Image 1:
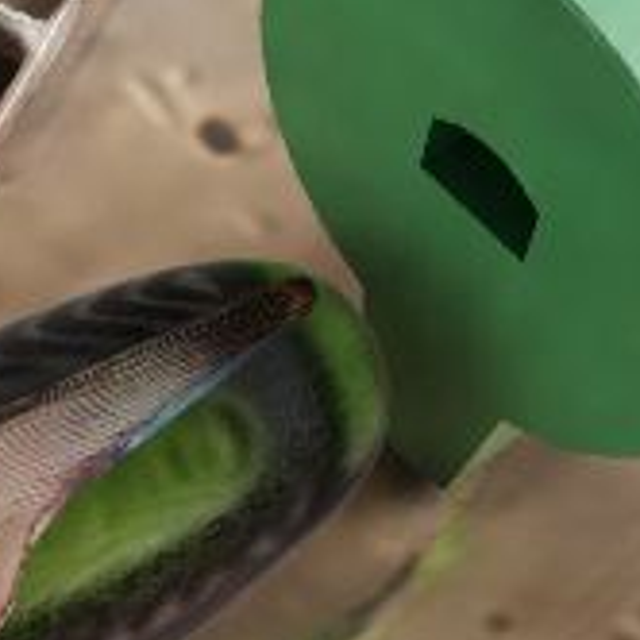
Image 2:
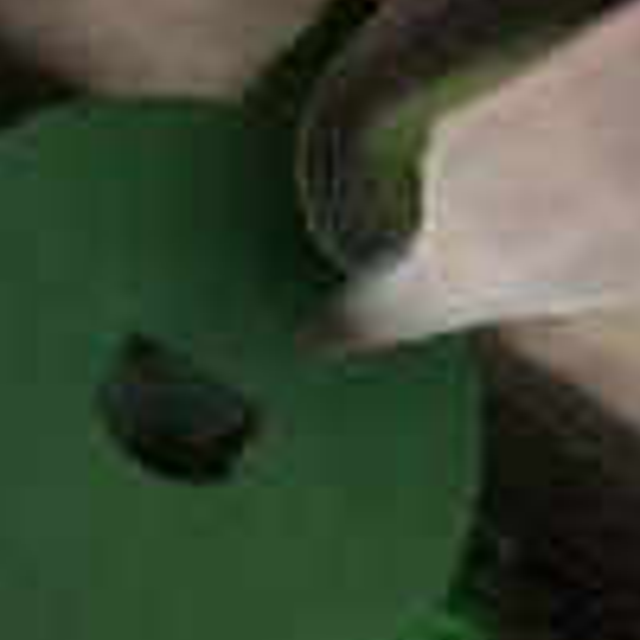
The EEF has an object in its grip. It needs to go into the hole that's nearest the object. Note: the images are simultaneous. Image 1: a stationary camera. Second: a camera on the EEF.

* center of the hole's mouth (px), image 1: (481, 181)
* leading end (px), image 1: (308, 287)
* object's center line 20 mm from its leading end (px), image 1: (142, 388)
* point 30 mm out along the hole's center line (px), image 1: (238, 349)
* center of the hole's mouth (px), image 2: (172, 418)
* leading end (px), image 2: (303, 343)
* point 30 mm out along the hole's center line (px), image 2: (312, 330)
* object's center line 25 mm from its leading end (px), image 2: (424, 288)
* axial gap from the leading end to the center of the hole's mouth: 18.3 mm
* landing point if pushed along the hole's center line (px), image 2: (219, 396)
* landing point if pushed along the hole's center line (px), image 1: (453, 187)
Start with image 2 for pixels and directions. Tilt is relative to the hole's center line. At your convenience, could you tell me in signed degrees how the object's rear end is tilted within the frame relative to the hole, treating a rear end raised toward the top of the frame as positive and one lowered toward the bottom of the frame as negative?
-5°
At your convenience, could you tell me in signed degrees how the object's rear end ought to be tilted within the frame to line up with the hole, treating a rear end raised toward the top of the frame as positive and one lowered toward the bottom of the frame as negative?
+5°
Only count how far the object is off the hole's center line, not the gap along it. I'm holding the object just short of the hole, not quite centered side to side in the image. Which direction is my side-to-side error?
Rightward.
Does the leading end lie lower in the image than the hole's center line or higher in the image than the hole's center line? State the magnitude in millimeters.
2.6 mm higher
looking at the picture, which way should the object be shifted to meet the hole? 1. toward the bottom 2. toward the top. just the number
1
